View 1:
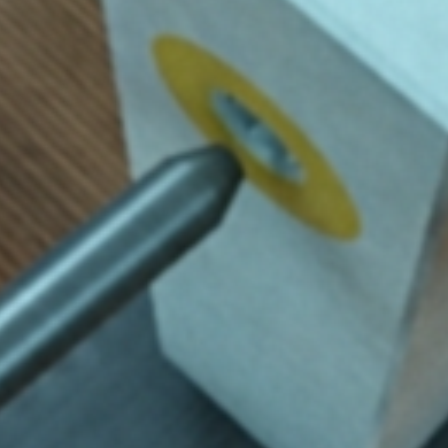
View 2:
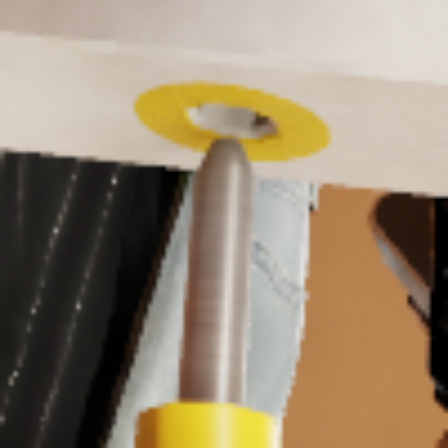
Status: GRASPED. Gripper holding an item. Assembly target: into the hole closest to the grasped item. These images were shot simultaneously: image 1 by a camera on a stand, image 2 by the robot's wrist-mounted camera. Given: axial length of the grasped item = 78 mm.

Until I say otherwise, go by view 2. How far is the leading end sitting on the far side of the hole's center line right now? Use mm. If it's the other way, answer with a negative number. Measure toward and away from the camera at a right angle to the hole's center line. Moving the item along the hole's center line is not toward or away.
-0.1
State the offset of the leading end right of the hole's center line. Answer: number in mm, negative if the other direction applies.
-0.2
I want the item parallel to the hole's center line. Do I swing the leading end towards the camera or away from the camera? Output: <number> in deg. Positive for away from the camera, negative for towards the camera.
-6
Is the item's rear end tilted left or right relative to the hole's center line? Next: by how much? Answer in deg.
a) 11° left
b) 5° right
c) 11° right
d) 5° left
b
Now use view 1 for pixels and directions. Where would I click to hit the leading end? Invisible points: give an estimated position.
[231, 159]
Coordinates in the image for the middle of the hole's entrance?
[253, 137]
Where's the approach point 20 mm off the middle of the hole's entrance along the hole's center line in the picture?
[102, 296]
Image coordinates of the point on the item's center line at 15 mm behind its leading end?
[107, 262]
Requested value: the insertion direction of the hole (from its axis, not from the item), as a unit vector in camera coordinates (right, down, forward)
[0.67, -0.68, 0.29]
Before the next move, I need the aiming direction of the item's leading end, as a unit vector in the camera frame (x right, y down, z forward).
[0.73, -0.58, 0.36]
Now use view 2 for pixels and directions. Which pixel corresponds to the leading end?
[227, 143]
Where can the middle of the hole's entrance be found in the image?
[231, 123]
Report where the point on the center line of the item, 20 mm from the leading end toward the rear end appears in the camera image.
[217, 289]
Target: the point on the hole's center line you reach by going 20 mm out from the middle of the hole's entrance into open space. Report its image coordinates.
[207, 271]
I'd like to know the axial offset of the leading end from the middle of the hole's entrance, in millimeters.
2.9
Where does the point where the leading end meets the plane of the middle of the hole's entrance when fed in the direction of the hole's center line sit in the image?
[230, 122]
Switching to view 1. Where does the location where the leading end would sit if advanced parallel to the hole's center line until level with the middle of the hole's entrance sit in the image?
[253, 137]
